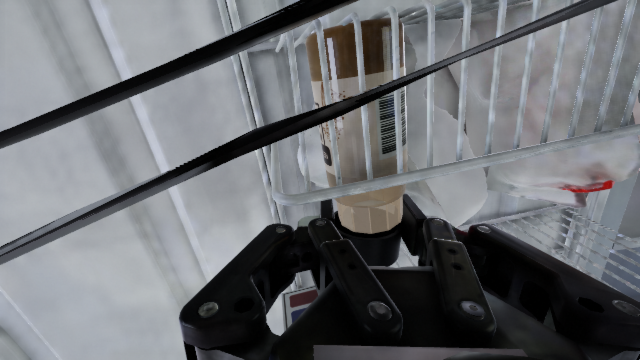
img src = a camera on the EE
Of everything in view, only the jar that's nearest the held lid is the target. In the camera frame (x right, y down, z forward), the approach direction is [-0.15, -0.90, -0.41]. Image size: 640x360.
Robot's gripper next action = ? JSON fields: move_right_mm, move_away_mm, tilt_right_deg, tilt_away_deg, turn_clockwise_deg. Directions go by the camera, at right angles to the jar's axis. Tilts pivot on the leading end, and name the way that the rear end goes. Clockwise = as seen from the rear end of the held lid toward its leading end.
{"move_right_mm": 3.3, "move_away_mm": -0.3, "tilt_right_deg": 7, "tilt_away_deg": 6, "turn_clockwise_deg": 0}
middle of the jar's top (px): (370, 215)
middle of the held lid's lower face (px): (365, 220)
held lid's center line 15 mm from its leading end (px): (363, 242)
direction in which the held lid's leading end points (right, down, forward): [0.00, -0.94, -0.33]
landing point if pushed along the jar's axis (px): (364, 215)
